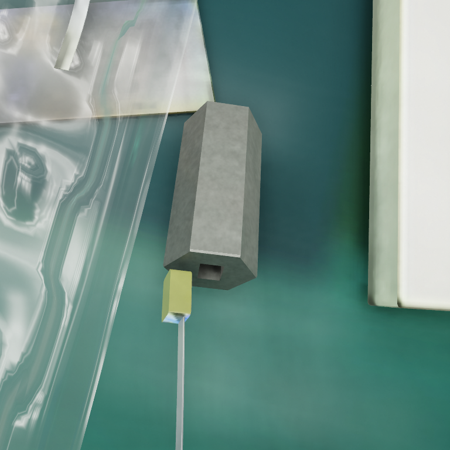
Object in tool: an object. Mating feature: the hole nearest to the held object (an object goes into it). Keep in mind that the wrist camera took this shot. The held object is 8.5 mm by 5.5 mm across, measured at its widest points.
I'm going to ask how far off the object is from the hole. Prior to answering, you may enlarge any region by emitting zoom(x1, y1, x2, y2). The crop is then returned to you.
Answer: zoom(70, 200, 270, 400)
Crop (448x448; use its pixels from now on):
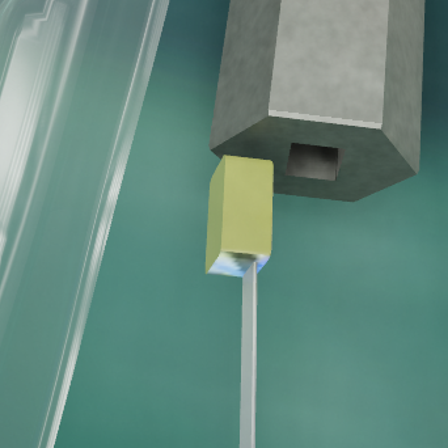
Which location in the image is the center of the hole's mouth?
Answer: [314, 162]
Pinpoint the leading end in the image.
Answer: [241, 169]
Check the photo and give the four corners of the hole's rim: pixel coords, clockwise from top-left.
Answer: [291, 142], [345, 149], [335, 180], [284, 175]
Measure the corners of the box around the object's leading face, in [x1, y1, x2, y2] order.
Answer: [209, 151, 274, 185]
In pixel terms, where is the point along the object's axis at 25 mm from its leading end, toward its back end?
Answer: [232, 394]
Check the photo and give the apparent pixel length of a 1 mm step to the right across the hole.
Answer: 8.4
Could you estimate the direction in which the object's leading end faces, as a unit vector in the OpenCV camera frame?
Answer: [-0.01, -0.87, 0.49]
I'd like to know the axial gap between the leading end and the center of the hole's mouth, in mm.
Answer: 3.3 mm
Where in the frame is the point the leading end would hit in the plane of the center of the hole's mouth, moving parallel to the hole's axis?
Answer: [244, 143]
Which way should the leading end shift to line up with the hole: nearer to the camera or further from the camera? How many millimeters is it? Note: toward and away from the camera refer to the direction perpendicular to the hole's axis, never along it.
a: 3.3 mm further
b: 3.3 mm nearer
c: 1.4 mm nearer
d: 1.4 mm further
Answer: a
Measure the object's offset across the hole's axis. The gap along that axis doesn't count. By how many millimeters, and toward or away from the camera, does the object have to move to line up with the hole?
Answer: 3.3 mm away from the camera.
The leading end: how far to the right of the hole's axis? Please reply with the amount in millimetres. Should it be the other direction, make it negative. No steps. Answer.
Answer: -8.4
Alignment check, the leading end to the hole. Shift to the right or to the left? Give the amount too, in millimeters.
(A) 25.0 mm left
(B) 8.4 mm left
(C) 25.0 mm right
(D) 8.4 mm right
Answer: D
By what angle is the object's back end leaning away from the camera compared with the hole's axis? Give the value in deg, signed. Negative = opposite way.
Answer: 1
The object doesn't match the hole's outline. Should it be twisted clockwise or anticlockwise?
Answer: anticlockwise
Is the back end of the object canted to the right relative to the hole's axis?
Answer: Yes
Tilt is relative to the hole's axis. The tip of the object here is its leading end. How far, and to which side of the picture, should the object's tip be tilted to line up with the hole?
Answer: 5° to the right
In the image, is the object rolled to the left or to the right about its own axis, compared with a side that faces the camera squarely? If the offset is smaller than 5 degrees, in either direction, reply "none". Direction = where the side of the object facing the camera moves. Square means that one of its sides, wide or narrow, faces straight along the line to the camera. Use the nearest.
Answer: Right
